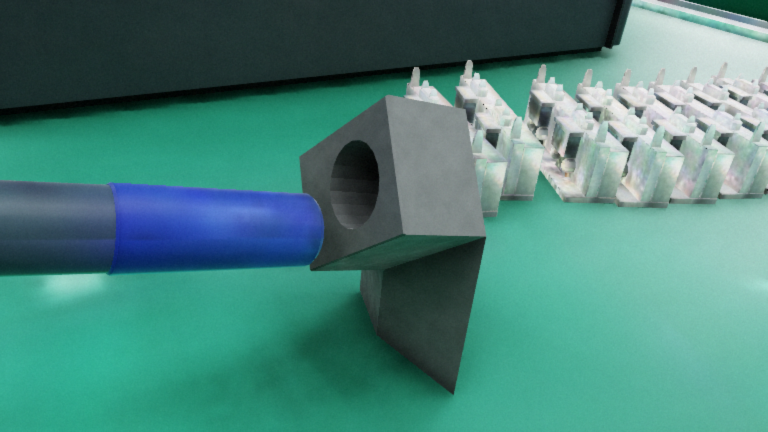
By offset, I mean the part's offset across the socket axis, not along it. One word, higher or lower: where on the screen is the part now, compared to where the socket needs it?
lower
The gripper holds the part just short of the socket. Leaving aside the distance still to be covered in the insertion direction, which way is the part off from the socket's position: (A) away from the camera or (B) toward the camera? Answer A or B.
A
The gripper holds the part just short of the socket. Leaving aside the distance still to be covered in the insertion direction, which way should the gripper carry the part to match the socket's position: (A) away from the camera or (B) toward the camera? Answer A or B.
B
